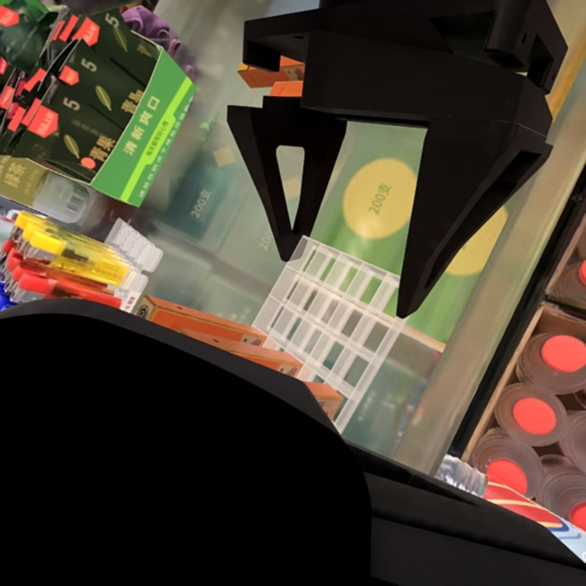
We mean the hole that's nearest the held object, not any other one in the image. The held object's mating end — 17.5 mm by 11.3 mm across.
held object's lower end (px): x=326, y=406
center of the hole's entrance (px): x=326, y=407
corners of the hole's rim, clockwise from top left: x=326, y=381, x=348, y=398, x=327, y=434, x=306, y=415
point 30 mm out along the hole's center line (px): x=291, y=407
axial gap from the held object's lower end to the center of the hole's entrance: 1.0 mm
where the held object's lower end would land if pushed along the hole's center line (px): x=327, y=406
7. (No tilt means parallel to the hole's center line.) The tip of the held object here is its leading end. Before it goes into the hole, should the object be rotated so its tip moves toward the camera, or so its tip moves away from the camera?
It should be rotated so its tip moves away from the camera.
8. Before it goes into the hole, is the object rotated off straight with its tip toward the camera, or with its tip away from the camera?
It's rotated with its tip toward the camera.
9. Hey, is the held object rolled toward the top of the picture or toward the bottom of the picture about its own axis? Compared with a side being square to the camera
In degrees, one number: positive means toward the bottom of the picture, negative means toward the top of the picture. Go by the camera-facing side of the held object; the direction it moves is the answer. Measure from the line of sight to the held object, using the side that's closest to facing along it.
33
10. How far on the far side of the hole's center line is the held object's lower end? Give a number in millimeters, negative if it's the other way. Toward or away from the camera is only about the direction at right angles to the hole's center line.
-0.3
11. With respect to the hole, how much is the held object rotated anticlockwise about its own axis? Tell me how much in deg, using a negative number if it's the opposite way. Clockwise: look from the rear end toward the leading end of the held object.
2
